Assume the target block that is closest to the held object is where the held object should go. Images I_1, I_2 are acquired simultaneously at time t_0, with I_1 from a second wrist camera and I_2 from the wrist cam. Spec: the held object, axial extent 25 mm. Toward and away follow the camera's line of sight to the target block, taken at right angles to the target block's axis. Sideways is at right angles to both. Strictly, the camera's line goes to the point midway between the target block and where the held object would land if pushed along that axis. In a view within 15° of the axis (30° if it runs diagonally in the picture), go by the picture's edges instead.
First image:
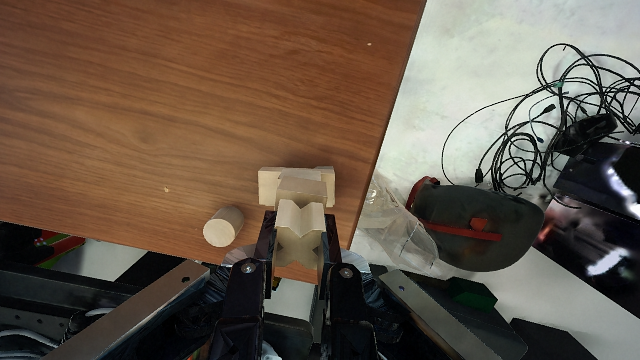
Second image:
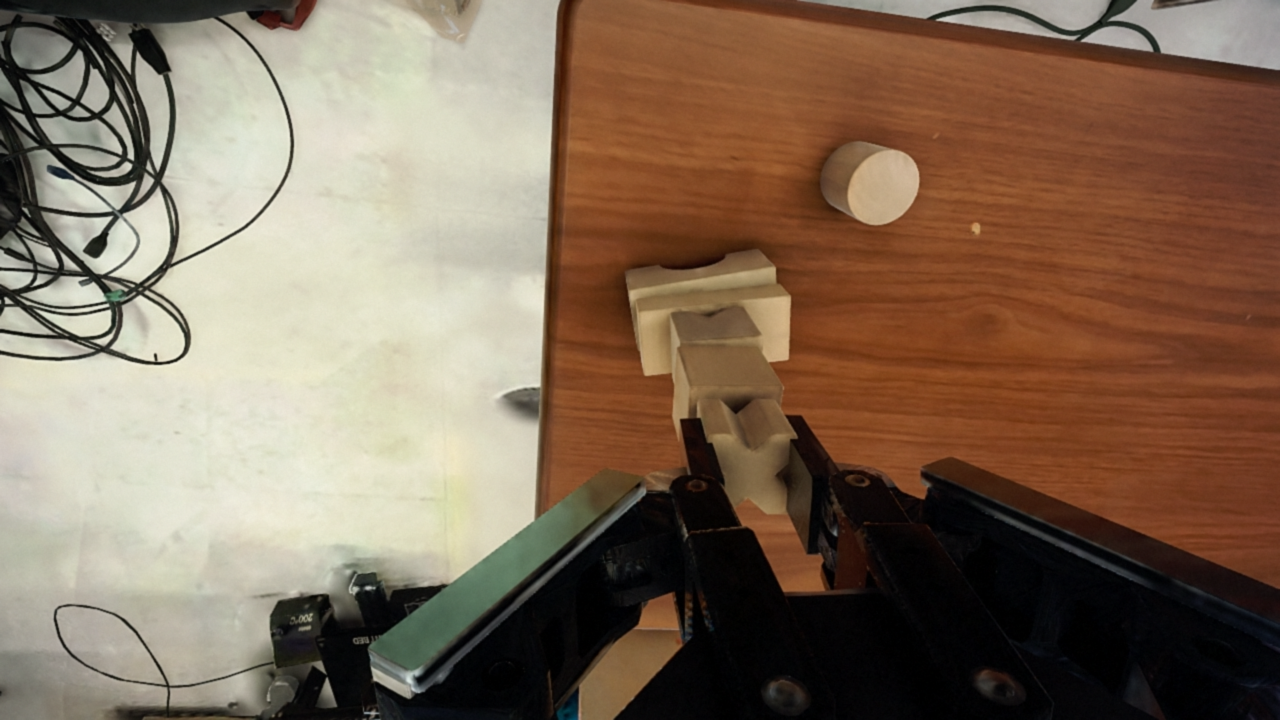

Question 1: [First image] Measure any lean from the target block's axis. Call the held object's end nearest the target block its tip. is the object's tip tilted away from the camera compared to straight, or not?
no
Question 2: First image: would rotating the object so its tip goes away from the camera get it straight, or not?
yes
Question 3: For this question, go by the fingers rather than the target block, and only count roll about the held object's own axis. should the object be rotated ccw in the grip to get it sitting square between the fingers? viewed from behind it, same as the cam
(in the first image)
yes
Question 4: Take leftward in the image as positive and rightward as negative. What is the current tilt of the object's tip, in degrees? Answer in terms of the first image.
4°
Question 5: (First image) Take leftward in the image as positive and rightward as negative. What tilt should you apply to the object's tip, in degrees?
-4°
